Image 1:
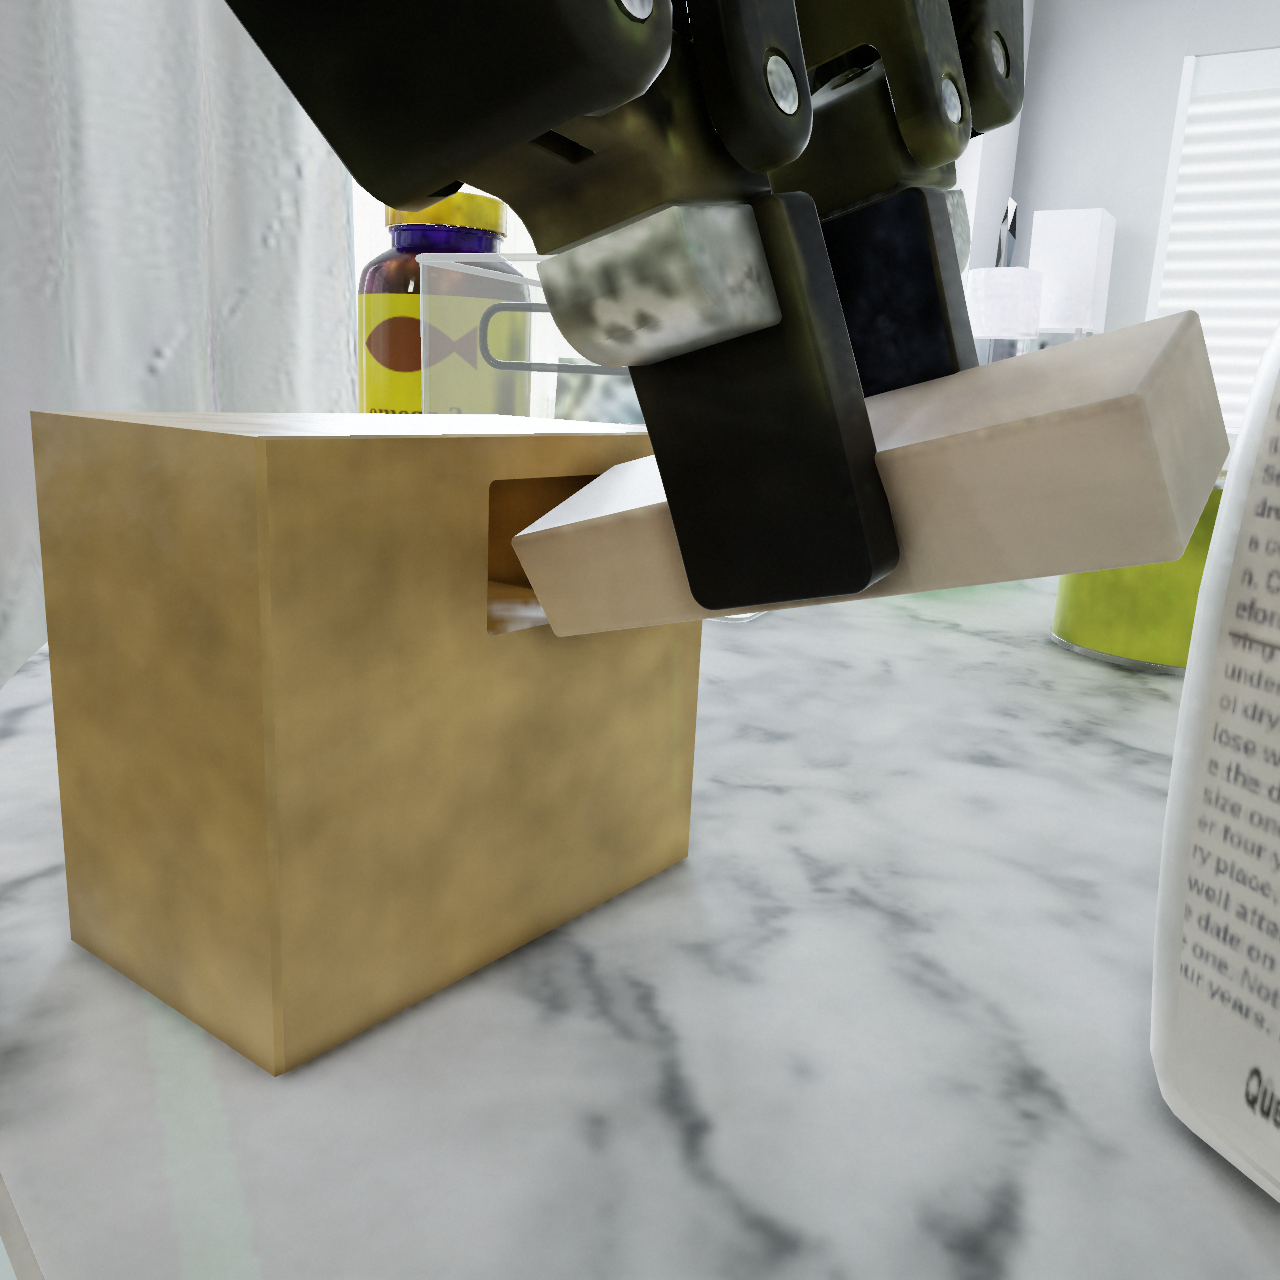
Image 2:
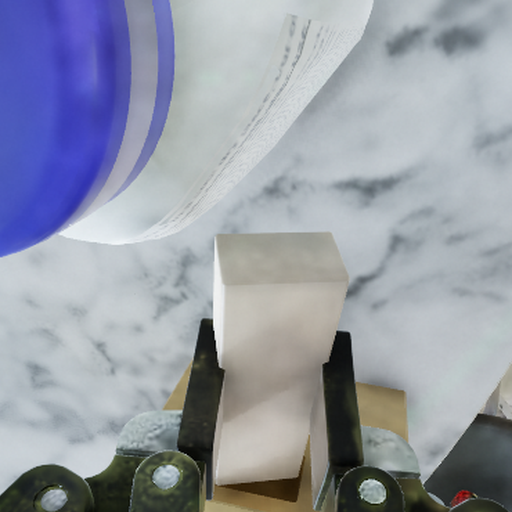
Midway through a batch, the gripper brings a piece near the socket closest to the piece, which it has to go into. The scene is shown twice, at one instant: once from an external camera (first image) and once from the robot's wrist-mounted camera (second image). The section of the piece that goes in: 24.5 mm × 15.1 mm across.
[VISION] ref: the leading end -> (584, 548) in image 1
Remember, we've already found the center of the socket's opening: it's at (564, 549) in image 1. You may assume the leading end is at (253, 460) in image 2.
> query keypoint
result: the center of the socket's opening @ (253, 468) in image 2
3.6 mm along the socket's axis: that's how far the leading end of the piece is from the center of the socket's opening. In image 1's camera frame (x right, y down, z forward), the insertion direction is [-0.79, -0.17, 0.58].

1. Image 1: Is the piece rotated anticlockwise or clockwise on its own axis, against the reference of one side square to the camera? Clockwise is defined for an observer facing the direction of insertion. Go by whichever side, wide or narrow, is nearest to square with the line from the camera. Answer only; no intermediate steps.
Anticlockwise
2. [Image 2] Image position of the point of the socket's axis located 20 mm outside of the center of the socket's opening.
(259, 416)
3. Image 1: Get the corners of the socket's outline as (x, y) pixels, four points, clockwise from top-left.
(489, 480), (632, 472), (626, 607), (486, 636)
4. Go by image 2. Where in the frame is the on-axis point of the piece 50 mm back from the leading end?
(268, 348)
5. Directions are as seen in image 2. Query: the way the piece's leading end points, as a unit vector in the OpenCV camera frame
[-0.09, 0.67, 0.74]
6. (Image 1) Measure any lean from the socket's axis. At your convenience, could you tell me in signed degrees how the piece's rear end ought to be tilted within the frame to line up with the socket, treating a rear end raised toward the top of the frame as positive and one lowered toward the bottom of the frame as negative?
-15°
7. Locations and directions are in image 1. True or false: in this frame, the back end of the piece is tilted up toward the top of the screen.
True
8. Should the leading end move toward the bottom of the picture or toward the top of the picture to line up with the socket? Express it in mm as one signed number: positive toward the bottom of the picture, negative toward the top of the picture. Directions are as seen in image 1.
+0.6
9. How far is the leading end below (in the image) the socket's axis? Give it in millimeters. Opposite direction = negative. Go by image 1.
-0.6
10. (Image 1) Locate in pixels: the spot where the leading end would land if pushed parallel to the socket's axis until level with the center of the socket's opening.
(564, 545)
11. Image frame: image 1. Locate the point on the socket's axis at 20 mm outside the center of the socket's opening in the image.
(682, 569)
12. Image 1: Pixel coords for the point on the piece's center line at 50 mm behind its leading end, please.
(919, 481)
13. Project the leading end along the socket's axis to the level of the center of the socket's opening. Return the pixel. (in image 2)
(252, 469)
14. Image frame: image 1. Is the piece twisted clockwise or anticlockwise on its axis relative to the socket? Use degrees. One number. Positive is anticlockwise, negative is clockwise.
+21
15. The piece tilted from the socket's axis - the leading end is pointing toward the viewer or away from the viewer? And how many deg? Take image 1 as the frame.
Away, 6°
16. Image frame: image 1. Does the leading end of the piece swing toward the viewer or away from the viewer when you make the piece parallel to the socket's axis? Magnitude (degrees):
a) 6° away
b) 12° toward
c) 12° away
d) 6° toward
d
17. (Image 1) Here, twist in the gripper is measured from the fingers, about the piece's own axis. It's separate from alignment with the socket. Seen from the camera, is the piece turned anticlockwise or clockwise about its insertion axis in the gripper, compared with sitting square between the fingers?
Anticlockwise
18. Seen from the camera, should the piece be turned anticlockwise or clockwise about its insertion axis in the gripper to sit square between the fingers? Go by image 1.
Clockwise
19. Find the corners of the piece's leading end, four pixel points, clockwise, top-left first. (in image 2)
(210, 443), (289, 436), (298, 478), (215, 487)
